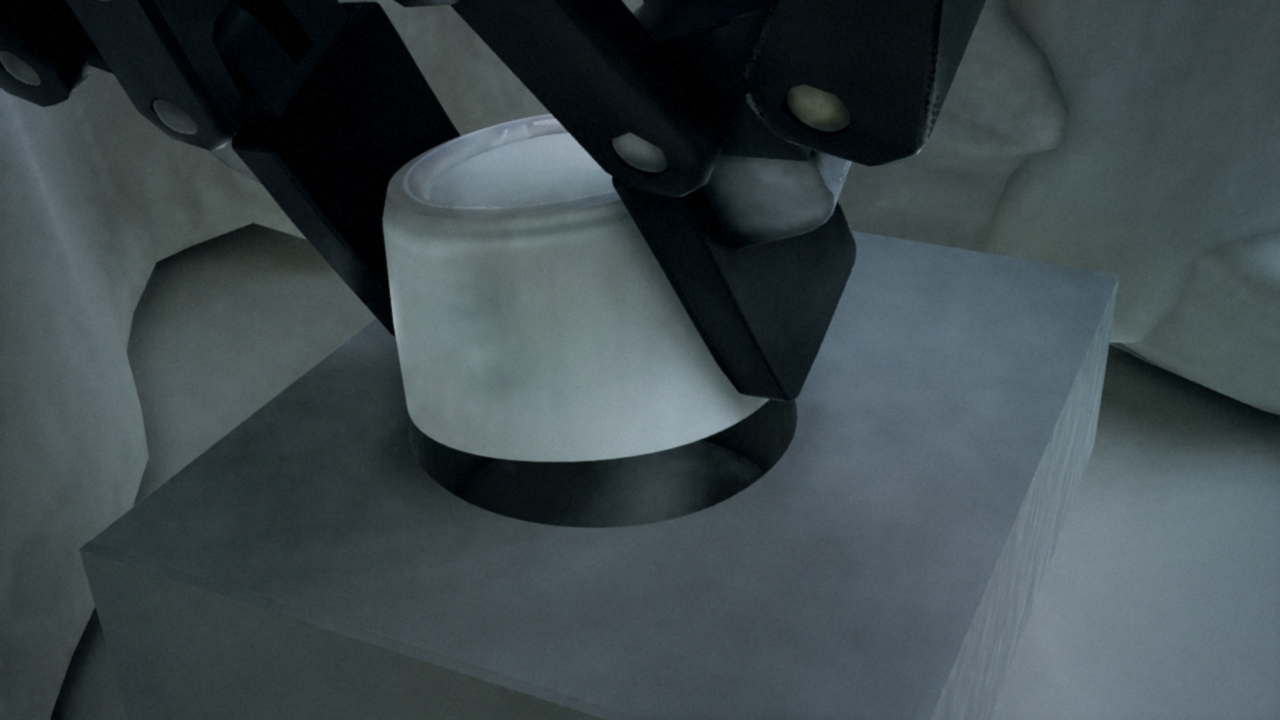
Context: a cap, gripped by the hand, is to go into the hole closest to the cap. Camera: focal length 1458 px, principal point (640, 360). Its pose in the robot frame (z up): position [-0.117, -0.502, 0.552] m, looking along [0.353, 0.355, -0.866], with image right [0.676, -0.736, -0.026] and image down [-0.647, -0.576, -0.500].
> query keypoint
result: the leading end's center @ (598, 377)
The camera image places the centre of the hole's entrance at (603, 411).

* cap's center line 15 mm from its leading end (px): (583, 257)
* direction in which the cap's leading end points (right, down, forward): [0.10, 0.91, 0.40]
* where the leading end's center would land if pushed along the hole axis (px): (600, 408)
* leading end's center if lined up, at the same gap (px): (601, 380)
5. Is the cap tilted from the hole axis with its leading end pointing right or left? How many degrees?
right, 3°
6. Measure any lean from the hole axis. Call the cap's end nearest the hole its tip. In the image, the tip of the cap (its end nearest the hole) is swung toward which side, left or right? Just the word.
right
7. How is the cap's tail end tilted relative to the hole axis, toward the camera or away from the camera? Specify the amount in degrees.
away, 7°
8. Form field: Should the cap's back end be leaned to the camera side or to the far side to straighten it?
The back end should be leaned 7° to the camera side.
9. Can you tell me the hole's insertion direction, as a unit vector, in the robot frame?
[-0.36, -0.34, -0.87]
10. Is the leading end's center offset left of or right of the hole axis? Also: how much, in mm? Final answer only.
left, 0.4 mm
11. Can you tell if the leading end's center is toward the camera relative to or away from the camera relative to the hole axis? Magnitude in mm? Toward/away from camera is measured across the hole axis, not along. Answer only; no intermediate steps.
away, 0.7 mm
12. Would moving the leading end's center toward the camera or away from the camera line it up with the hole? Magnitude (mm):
toward, 0.7 mm
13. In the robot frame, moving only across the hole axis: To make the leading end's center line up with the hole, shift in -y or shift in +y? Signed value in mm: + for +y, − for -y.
-0.7
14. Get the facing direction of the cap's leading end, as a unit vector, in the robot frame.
[-0.38, -0.45, -0.81]
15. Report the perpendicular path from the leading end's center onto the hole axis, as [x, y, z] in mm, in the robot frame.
[-0.1, -0.7, 0.3]
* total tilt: 7°
